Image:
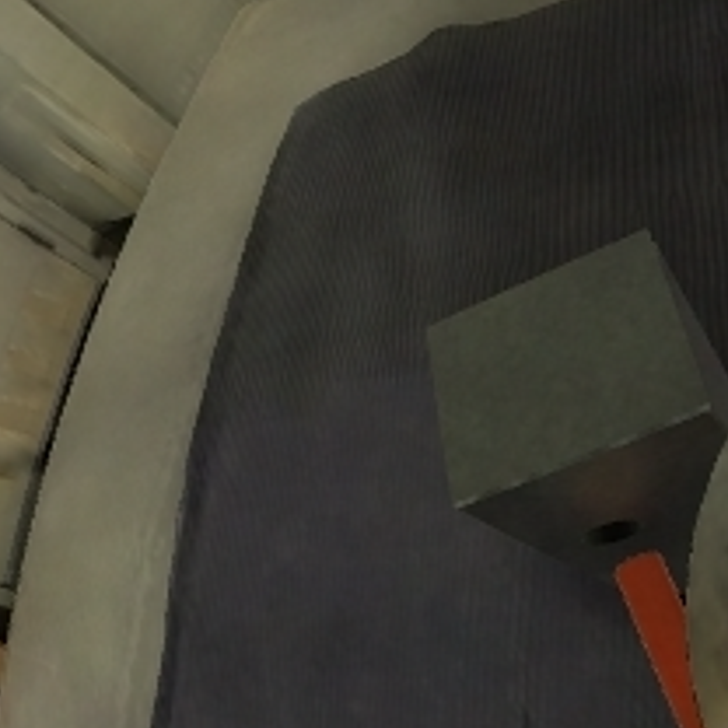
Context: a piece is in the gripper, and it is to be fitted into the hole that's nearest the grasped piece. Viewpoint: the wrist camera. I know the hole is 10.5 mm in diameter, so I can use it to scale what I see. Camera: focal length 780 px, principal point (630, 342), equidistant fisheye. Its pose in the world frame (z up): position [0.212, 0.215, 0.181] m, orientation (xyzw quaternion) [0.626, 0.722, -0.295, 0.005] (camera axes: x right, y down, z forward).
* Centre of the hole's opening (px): (613, 532)
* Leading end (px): (637, 563)
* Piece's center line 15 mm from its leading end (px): (672, 645)
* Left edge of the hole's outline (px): (582, 540)
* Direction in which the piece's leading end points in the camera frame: [-0.37, -0.74, 0.57]
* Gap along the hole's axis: 6.4 mm
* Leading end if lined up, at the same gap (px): (622, 567)
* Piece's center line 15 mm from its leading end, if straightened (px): (661, 650)
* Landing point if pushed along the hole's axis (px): (627, 528)

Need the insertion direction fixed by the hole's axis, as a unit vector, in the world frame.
[-0.87, -0.49, 0.00]

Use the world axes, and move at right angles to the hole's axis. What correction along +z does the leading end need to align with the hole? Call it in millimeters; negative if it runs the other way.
0.9

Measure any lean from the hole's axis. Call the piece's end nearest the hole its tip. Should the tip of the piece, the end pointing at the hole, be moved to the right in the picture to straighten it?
Yes

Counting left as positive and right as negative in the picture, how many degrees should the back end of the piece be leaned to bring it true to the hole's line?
7.1°

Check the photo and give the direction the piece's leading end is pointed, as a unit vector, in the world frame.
[-0.79, -0.61, -0.02]

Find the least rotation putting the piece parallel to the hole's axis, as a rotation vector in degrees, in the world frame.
[-1, 1, -8]
